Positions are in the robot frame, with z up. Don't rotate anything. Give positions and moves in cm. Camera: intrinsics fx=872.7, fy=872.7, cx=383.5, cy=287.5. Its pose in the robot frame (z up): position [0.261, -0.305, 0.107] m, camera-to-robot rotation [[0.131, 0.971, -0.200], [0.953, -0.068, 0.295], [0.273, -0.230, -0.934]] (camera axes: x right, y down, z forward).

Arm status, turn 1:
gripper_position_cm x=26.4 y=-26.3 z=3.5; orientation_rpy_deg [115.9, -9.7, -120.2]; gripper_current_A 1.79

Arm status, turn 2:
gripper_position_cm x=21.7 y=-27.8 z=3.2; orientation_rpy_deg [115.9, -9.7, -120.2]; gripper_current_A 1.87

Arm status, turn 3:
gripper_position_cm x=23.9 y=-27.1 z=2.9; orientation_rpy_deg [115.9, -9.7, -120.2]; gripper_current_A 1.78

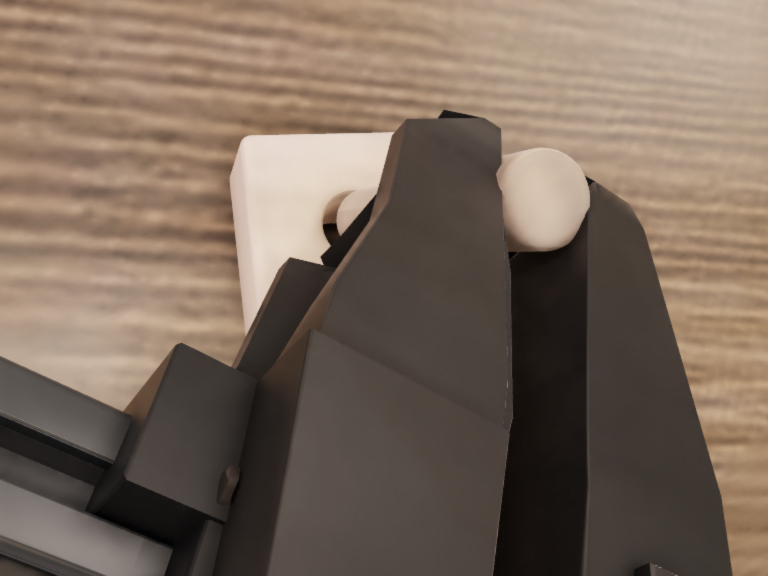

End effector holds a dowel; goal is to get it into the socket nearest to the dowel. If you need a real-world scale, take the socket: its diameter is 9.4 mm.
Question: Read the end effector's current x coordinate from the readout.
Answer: 23.9
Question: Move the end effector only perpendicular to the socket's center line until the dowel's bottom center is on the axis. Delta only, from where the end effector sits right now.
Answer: x=0.0 y=-0.1 z=0.0
